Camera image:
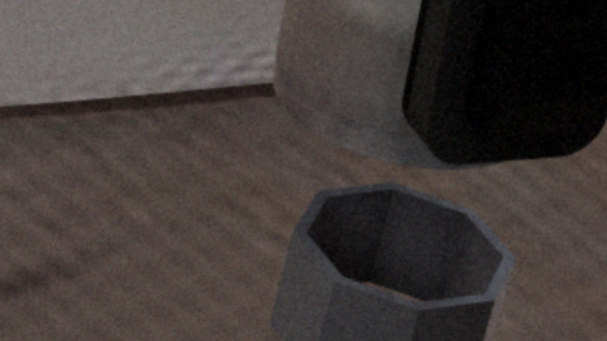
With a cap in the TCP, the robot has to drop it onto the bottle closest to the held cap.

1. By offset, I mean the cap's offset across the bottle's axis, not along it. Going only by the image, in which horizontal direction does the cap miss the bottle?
Leftward
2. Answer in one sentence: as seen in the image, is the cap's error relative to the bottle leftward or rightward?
Its error is leftward.
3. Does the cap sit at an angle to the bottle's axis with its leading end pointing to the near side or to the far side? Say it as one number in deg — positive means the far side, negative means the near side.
-2
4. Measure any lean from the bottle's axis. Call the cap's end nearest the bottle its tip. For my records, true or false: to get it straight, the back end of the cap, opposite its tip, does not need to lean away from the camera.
True
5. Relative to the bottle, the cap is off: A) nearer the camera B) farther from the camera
B
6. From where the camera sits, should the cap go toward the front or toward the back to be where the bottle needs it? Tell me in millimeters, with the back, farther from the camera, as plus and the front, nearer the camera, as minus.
-3.4 mm
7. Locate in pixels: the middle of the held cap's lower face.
[409, 99]
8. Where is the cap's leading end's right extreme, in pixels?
[544, 128]
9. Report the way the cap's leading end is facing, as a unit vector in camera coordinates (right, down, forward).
[-0.18, 0.85, 0.50]
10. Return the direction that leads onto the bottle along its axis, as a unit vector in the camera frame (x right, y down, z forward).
[-0.24, 0.82, 0.53]
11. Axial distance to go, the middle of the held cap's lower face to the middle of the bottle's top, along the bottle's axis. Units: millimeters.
16.8 mm
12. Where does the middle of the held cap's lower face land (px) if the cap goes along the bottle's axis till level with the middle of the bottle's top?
[377, 221]
